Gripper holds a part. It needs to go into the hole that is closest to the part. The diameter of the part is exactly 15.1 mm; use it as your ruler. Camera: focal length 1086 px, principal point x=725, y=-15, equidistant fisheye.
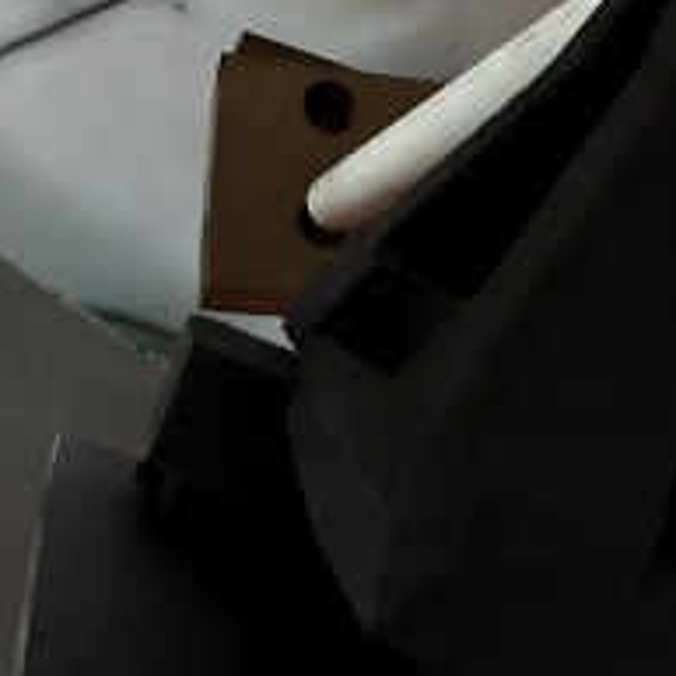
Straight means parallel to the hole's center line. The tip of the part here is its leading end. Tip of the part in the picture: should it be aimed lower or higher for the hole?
lower

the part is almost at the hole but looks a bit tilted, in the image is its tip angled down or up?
its tip is angled up.

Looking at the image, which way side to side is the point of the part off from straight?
Left

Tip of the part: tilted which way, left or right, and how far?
7° to the left

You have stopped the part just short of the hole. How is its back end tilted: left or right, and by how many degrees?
Right, 7°
